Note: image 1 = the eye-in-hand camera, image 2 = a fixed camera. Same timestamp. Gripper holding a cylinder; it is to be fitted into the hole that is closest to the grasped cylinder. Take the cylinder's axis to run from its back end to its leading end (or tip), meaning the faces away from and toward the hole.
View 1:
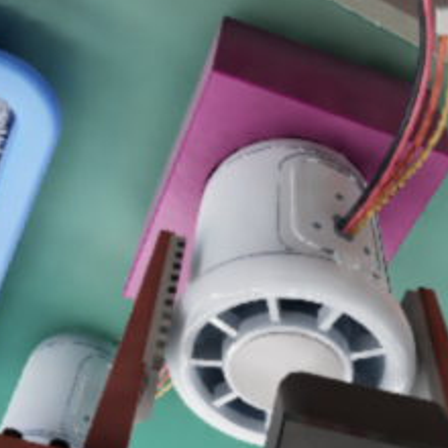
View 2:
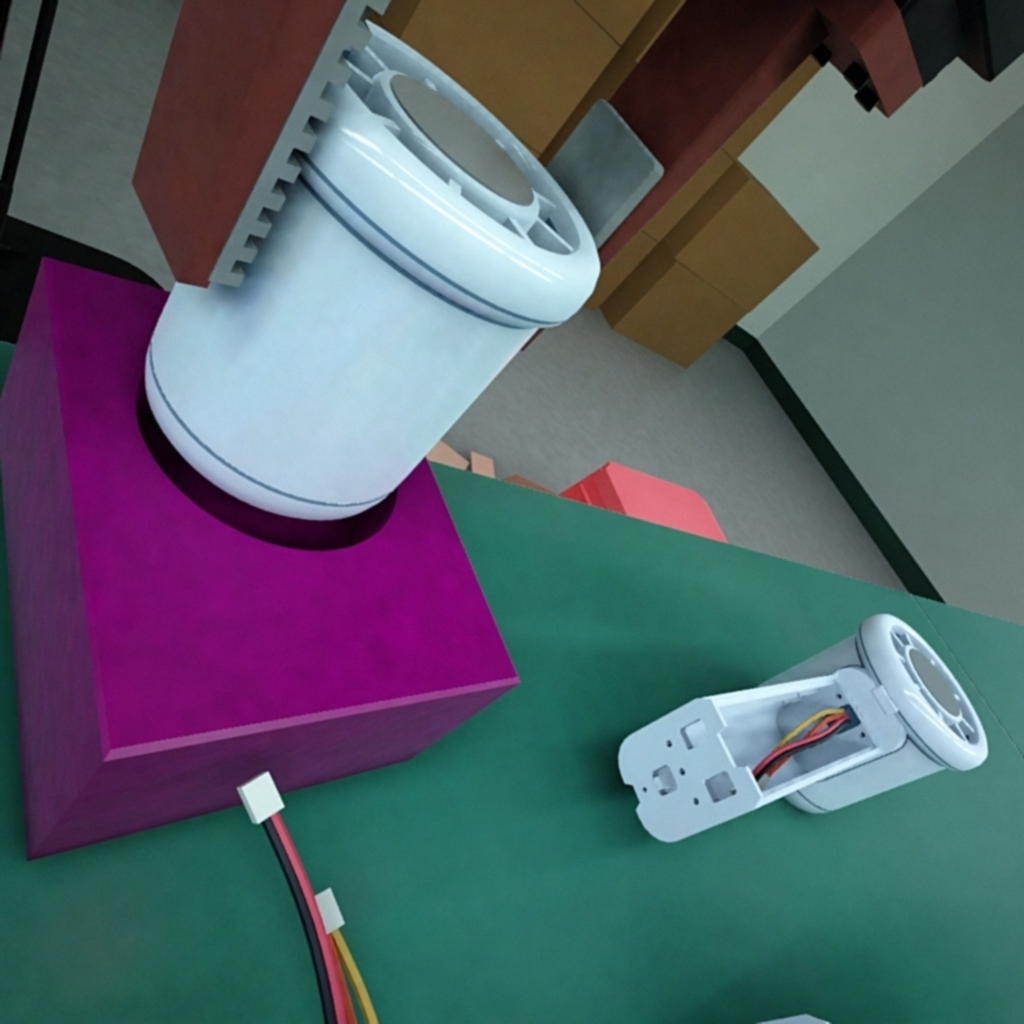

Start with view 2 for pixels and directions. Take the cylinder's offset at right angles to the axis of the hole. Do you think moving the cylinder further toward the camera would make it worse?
No
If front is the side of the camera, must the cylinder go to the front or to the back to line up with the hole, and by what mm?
To the front, 1.8 mm.
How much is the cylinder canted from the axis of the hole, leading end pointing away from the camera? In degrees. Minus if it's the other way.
0
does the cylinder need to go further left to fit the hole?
no
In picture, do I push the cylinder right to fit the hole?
Yes
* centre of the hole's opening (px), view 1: (284, 210)
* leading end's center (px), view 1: (286, 204)
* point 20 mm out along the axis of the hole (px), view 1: (284, 252)
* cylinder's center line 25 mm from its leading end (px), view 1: (286, 259)
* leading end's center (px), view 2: (278, 423)
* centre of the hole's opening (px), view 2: (282, 437)
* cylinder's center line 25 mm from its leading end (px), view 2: (339, 332)
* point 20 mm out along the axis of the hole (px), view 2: (329, 367)
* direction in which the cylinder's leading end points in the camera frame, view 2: [-0.62, 0.57, 0.54]
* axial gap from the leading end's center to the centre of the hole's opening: 1.0 mm
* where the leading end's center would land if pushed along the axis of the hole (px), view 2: (275, 426)
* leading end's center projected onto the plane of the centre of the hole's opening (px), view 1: (286, 202)
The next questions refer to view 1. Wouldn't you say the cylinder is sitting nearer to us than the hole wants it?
Yes
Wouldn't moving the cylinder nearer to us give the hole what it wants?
No
